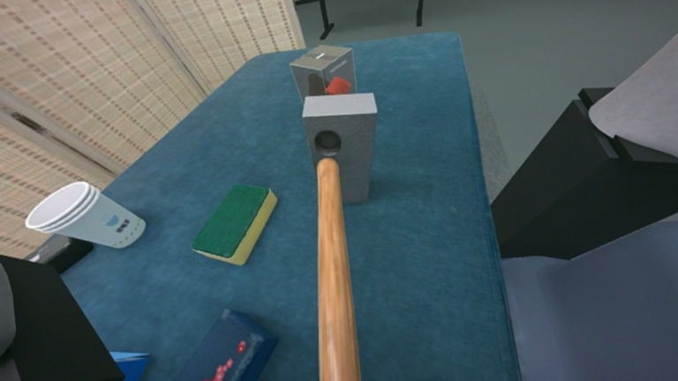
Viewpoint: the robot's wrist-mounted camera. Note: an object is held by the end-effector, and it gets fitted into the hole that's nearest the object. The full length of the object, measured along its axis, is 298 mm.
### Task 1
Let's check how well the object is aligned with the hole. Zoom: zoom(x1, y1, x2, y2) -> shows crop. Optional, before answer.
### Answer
zoom(260, 100, 420, 260)
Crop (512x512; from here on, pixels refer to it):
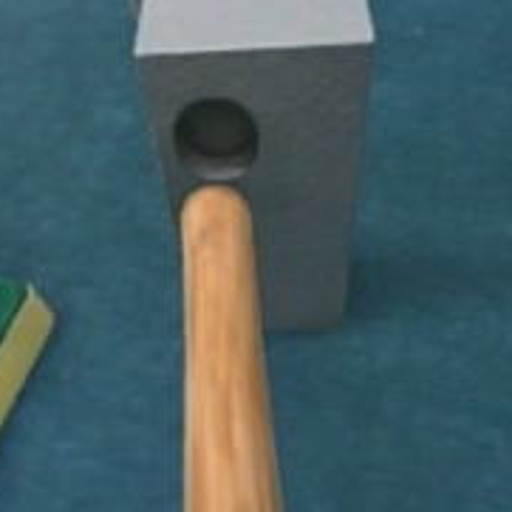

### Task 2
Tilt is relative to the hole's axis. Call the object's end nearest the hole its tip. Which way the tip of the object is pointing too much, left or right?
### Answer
It points too much to the left.

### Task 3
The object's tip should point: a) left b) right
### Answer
b

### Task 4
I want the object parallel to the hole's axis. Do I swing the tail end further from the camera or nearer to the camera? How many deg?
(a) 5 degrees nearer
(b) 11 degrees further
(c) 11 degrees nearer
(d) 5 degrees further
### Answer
d

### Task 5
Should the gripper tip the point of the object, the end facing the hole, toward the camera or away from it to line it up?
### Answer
Toward the camera

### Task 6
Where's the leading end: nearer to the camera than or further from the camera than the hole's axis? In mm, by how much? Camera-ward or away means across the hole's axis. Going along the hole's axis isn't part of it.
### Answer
further, 11.0 mm

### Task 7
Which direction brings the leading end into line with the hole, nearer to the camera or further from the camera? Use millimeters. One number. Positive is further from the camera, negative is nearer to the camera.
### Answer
-11.0

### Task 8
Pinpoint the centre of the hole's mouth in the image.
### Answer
(216,141)

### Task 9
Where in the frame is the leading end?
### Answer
(216,217)

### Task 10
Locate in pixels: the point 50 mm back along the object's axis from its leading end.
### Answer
(224,347)

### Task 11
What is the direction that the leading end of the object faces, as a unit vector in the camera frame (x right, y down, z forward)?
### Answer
[-0.08, -0.74, 0.67]

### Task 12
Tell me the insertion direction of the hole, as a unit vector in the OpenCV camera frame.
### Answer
[-0.01, -0.80, 0.60]

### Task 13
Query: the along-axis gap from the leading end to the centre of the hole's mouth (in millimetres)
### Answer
22.4 mm

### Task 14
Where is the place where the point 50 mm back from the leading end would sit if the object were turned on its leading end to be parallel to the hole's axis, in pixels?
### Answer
(211,357)

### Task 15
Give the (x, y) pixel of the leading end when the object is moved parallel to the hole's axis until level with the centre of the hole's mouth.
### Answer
(217,167)

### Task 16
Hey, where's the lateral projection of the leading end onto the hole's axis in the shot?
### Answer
(214,191)
